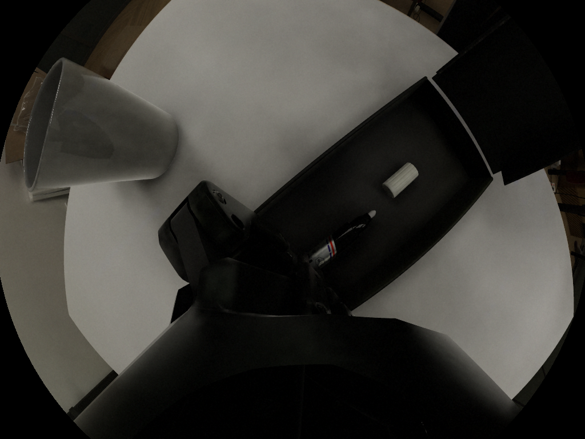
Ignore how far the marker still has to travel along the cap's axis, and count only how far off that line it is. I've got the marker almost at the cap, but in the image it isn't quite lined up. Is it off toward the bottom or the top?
bottom
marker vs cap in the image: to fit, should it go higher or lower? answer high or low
high
